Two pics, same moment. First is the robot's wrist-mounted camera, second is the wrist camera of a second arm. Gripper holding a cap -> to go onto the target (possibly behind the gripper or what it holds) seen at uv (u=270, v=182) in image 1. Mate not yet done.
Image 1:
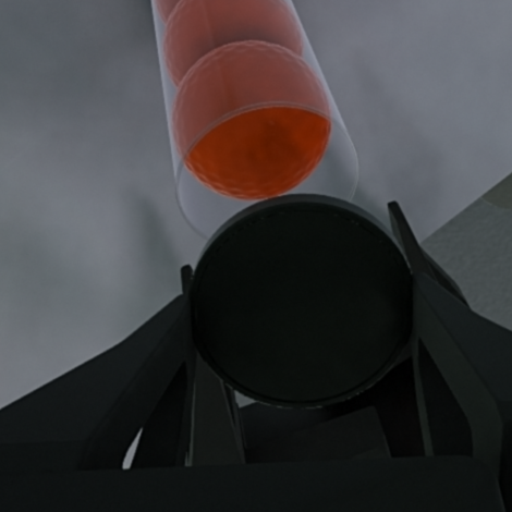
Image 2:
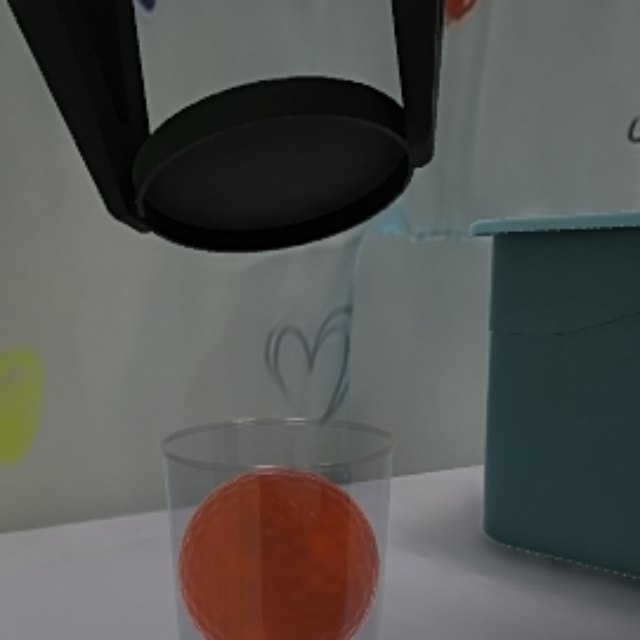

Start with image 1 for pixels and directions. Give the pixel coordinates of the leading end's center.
(302, 297)

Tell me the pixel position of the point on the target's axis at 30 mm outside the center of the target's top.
(292, 264)

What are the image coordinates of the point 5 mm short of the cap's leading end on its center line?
(302, 309)

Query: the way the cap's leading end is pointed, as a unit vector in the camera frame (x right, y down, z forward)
[-0.07, -0.26, 0.96]

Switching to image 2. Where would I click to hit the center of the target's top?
(277, 438)

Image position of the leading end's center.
(275, 196)

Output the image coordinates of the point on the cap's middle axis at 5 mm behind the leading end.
(271, 164)

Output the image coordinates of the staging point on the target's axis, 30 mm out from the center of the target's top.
(275, 264)

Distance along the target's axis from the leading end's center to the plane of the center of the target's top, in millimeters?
40.3 mm

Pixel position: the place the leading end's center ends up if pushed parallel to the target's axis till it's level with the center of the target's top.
(278, 438)

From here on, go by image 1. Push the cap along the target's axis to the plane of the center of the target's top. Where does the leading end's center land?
(270, 183)

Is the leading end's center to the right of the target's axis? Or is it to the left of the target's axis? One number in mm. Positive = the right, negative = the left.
0.1

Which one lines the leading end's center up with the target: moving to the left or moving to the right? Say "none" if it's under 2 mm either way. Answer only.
none

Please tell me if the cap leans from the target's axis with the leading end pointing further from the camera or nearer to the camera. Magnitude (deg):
19.1° further

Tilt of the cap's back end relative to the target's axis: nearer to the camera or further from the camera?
Nearer

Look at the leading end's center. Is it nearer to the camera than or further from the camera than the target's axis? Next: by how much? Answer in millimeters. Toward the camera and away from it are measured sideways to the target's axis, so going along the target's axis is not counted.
0.2 mm further

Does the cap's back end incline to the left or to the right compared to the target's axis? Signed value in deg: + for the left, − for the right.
6.8

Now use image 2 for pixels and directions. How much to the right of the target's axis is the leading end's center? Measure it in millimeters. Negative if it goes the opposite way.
0.1
